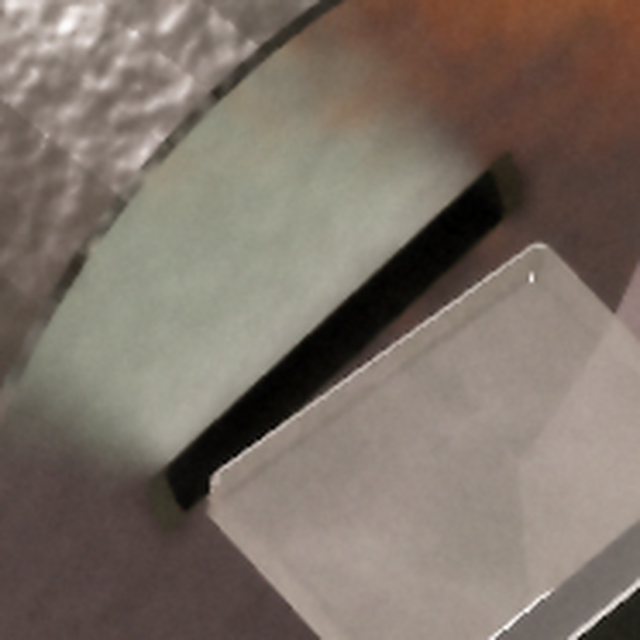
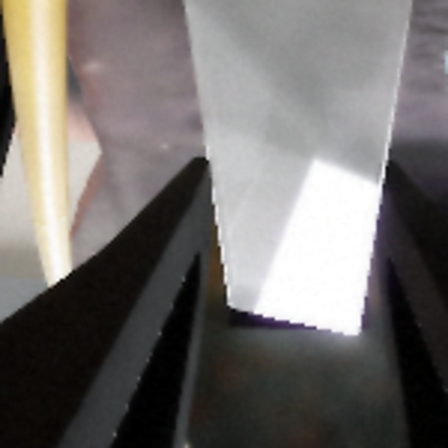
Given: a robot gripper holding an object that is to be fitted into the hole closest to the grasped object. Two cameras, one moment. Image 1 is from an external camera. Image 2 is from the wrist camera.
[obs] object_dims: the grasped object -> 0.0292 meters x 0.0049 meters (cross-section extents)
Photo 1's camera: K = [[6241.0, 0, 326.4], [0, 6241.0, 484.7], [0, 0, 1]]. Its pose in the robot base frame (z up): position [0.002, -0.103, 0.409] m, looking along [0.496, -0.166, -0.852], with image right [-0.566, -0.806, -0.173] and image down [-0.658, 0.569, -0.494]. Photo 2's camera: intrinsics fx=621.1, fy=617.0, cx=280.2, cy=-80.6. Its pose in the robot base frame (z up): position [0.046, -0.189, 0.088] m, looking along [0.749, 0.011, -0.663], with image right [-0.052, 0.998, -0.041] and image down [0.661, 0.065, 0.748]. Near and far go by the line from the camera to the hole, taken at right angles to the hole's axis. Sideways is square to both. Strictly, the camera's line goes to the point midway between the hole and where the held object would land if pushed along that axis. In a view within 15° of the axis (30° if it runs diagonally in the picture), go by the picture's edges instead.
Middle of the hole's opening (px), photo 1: (337, 341)
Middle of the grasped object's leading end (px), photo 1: (372, 371)
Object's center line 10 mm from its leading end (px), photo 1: (471, 477)
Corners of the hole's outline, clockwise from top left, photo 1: (163, 471), (491, 167), (506, 215), (182, 516)
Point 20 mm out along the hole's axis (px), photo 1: (546, 513)
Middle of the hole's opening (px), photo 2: (295, 311)
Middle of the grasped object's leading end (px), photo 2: (294, 310)
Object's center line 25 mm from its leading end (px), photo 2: (294, 259)
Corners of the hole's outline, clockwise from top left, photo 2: (231, 295), (360, 297), (362, 328), (228, 326)
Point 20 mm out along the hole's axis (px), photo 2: (287, 293)
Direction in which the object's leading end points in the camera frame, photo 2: [0.01, 0.80, 0.60]
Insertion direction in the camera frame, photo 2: [0.09, 0.66, 0.74]
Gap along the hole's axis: 3.7 mm
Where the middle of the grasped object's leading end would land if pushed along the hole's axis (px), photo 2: (295, 313)
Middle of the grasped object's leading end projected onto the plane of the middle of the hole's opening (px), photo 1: (334, 340)

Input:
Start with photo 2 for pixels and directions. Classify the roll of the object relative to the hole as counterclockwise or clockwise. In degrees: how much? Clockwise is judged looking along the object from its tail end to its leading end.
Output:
9° clockwise

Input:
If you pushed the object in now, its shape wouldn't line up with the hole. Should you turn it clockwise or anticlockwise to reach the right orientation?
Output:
Turn it anticlockwise.

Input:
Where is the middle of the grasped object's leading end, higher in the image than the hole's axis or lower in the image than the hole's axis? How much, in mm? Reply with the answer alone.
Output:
0.3 mm lower

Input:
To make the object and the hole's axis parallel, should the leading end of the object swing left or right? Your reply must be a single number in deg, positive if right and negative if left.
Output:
+5

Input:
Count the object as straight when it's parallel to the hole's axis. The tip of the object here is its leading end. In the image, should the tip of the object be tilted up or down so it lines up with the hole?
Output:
up

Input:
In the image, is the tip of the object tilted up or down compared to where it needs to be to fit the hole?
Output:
down
